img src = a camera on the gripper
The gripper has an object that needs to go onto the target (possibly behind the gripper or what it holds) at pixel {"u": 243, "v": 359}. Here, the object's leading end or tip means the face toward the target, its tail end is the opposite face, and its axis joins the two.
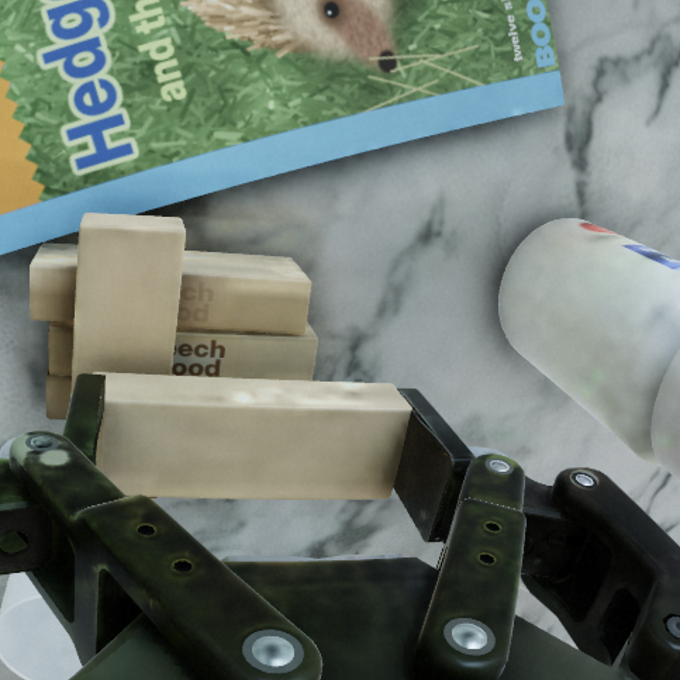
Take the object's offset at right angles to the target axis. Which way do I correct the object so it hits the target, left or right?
right

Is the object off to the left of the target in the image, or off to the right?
It's off to the left.

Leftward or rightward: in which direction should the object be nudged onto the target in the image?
Rightward

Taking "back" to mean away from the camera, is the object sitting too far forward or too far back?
too far back

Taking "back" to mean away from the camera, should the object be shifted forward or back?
forward
